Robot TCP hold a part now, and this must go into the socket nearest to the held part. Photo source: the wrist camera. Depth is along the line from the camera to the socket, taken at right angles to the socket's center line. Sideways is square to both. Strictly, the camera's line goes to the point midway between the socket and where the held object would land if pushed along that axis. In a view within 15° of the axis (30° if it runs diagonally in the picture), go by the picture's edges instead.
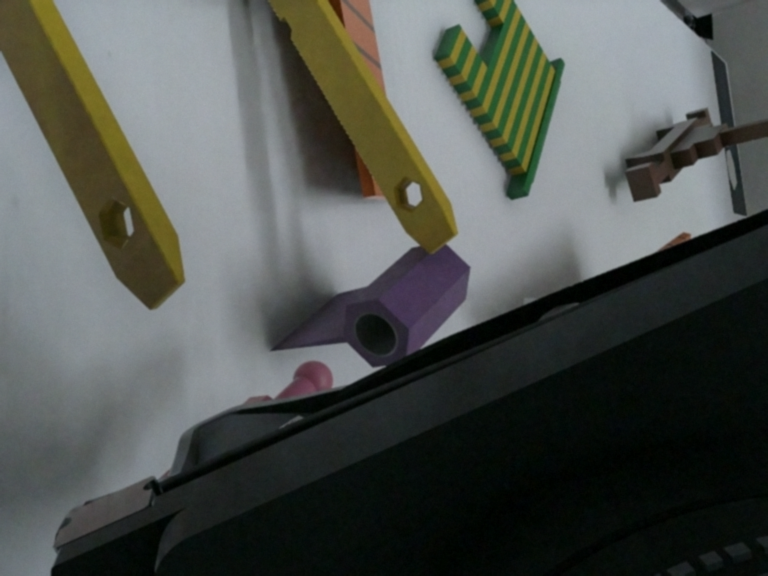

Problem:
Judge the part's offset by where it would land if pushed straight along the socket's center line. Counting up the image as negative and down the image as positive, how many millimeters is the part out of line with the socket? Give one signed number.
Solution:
-2 mm

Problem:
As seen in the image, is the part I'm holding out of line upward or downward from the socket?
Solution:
upward
